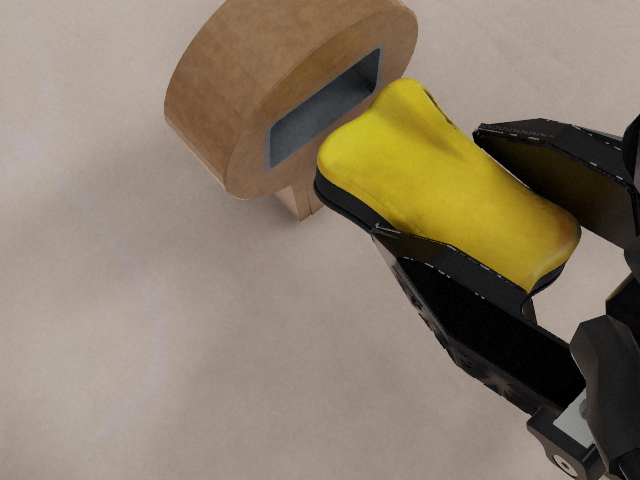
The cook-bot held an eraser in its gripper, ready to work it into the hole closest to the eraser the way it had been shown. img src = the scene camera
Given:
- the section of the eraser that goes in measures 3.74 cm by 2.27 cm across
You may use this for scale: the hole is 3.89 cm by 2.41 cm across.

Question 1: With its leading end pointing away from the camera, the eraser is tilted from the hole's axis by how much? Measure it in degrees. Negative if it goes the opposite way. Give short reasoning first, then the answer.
Leading end at (352, 127)
50 mm back along its center line: (490, 250)
If it were straight, that would be at (481, 258)
The difference has a component of 1.4 px farther from the camera
At about 0.68 px/mm, that's 1.4 / 0.68 = 2.1 mm
Its back end leans asin(2.1 / 50) = 2° that way, so its leading end points closer to the camera
Answer: -2
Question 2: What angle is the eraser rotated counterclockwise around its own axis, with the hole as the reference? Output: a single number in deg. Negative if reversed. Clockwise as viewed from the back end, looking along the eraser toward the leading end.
-1
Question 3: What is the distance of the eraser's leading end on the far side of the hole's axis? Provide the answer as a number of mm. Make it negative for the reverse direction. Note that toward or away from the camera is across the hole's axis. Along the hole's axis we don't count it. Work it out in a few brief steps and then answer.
Leading end at (352, 127), hole at (324, 108)
Gap along the axis ≈ 8.0 mm
Pushed straight in, it lands at (333, 107)
Its miss has a component of 5.3 px farther from the camera
Scale that way ≈ 1.3 px/mm
Offset = 5.3 / 1.3 = 4.1 mm
Answer: +4.1
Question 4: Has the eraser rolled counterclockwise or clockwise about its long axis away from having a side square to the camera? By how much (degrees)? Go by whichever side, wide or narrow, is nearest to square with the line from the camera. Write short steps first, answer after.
Across its leading end, its midline runs from (311, 163) to (392, 91)
Square to the camera, that would run from (313, 171) to (392, 83)
So it's rolled about 24° clockwise
Answer: Clockwise, 24 degrees
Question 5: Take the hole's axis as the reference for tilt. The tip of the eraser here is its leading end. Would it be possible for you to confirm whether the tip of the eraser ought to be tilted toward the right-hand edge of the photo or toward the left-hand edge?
It ought to be tilted toward the right-hand edge.
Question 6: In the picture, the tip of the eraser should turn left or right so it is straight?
right
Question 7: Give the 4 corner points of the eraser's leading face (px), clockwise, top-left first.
(313, 144), (397, 70), (388, 111), (309, 181)
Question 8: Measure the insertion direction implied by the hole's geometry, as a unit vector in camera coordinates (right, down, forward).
[-0.65, -0.70, 0.28]
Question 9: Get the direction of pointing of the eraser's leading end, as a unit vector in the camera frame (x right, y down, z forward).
[-0.71, -0.66, 0.24]
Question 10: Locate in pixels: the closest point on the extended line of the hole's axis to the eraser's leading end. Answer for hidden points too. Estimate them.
(344, 128)
